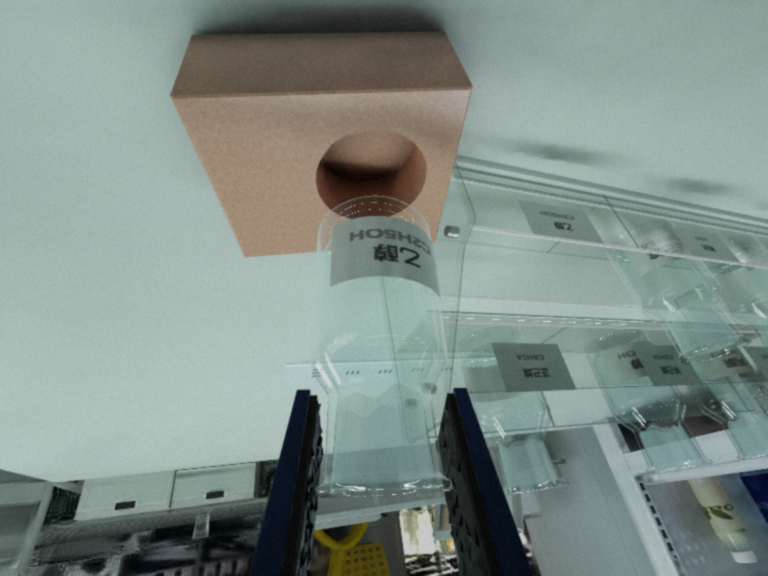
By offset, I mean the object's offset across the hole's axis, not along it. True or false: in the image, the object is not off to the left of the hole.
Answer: False
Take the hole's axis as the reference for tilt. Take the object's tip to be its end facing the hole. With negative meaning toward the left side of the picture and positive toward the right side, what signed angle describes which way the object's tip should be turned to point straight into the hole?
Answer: -5°
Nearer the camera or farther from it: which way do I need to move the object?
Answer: Nearer the camera.
